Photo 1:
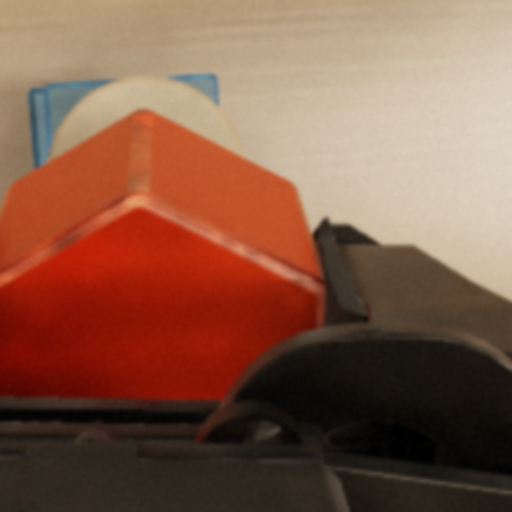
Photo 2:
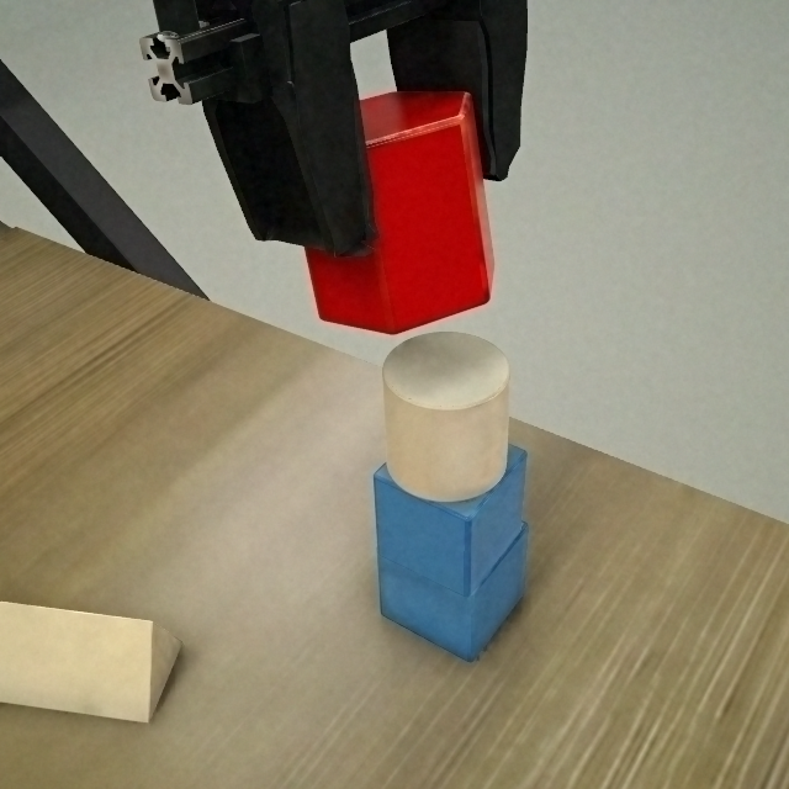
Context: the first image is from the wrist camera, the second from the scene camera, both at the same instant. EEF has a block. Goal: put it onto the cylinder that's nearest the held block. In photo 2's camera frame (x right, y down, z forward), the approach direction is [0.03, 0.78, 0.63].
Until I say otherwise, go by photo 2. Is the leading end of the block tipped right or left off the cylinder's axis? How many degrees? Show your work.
Leading end at [408, 294]
30 mm back along its center line: [386, 162]
If it were straight, that would be at [406, 171]
The difference has a component of 20.2 px left
At about 4.83 px/mm, that's 20.2 / 4.83 = 4.2 mm
Its tail end leans asin(4.2 / 30) = 8° that way, so its leading end points right
So: 8 deg right
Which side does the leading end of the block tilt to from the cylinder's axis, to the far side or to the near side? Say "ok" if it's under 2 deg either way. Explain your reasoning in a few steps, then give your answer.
If it were straight, the block would be seen about 57° from end-on
It's seen about 68° from end-on
Its tail end leans 68 - 57 = 11° to the far side, so its leading end points to the near side
So: Near side
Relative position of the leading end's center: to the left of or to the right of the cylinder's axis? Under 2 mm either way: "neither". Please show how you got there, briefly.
Leading end at [408, 294], cylinder at [446, 367]
Gap along the axis ≈ 15.8 mm
Pushed straight on, it lands at [410, 351]
Its miss has a component of 36.0 px left
Scale that way ≈ 4.35 px/mm
Offset = 36.0 / 4.35 = 8.3 mm
So: Left
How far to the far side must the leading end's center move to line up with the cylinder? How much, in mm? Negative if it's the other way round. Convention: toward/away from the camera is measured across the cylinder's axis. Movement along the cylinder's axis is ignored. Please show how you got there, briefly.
Leading end at [408, 294], cylinder at [446, 367]
Gap along the axis ≈ 15.8 mm
Pushed straight on, it lands at [410, 351]
Its miss has a component of 16.6 px to the far side
Scale that way ≈ 2.62 px/mm
Offset = 16.6 / 2.62 = 6.3 mm
So: -6.3
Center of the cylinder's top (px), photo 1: [146, 178]
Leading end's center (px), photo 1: [150, 262]
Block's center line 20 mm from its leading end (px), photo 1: [147, 316]
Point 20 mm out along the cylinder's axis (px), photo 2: [446, 293]
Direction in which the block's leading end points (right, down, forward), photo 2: [0.16, 0.87, 0.46]
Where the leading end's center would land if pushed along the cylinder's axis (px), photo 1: [145, 250]
